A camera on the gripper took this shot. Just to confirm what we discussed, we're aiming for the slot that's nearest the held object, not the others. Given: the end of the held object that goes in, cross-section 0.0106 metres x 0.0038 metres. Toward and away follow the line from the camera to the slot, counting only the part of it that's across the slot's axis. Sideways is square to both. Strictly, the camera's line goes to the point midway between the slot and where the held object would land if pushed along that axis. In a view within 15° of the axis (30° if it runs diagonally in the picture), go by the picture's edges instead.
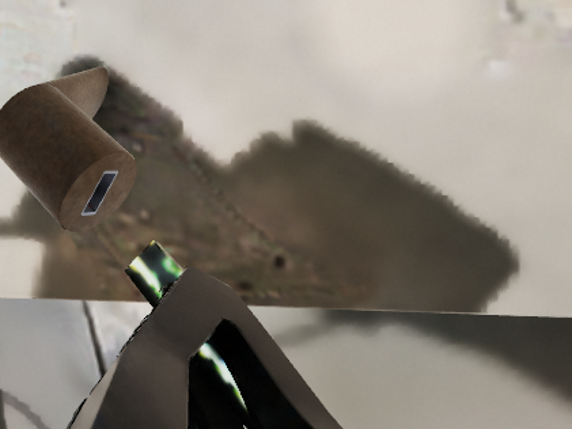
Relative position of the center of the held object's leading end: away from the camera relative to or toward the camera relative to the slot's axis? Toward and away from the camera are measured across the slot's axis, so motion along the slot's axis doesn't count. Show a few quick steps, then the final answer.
Leading end at (141,256), slot at (99,193)
Gap along the axis ≈ 17.8 mm
Pushed straight in, it lands at (92,205)
Its miss has a component of 3.5 px away from the camera
Scale that way ≈ 2.13 px/mm
Offset = 3.5 / 2.13 = 1.6 mm
Answer: Away

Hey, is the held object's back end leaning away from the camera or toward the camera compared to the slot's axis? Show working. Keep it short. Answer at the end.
Leading end at (141,256)
10 mm back along its center line: (170,291)
If it were straight, that would be at (171,287)
The difference has a component of 1.9 px away from the camera
At about 1.76 px/mm, that's 1.9 / 1.76 = 1.1 mm
Its back end leans asin(1.1 / 10) = 6° that way, so its leading end points toward the camera
Answer: Away

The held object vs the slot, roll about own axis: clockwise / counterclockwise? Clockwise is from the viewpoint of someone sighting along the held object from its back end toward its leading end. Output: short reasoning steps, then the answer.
Across its leading end, its midline runs from (126,271) to (155,241)
Matched to the slot, that would run from (129,271) to (152,240)
So it's rolled about 20° clockwise
Answer: Clockwise

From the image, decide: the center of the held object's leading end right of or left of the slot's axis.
Left
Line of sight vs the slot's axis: 60°
